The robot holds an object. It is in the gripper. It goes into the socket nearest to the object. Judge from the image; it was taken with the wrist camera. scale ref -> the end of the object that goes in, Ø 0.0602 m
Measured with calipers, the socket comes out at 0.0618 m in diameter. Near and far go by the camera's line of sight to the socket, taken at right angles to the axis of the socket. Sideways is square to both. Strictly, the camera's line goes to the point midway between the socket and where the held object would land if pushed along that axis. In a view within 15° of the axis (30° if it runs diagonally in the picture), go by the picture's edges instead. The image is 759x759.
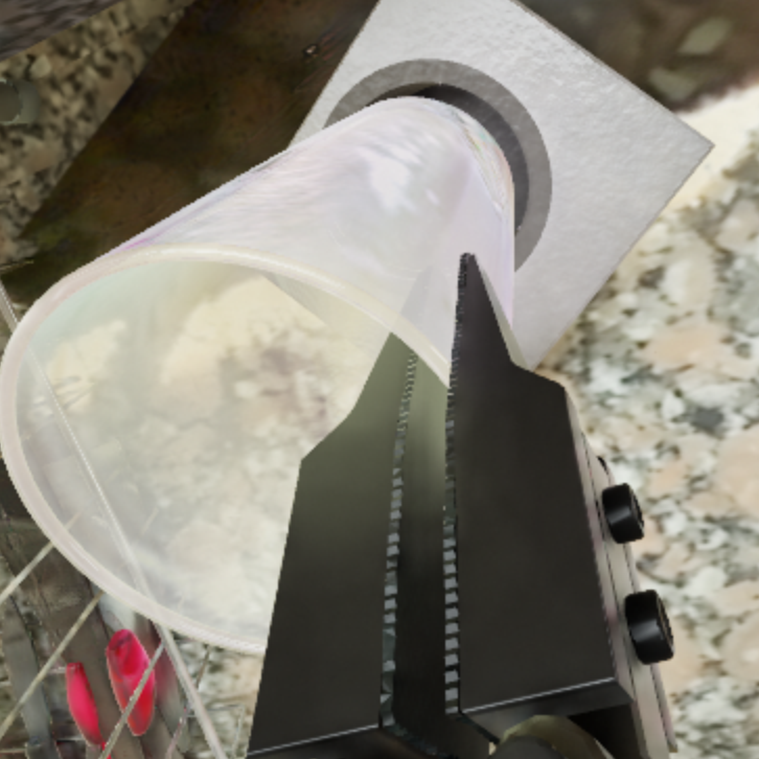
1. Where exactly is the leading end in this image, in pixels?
(418, 189)

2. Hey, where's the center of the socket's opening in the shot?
(428, 184)

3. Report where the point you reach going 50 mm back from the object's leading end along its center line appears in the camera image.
(370, 269)

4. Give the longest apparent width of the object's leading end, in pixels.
190 px

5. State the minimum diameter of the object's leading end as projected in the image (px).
173 px

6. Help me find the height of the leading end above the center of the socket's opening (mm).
12.3 mm

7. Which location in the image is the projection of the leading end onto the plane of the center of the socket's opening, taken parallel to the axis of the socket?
(429, 183)

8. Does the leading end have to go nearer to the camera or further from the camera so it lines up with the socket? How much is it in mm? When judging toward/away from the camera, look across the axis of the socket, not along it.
further, 0.5 mm

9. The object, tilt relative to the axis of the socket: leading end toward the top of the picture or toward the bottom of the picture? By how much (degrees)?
up, 12°

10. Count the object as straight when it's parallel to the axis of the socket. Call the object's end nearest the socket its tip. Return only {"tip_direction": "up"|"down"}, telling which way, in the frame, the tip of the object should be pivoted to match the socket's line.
{"tip_direction": "down"}
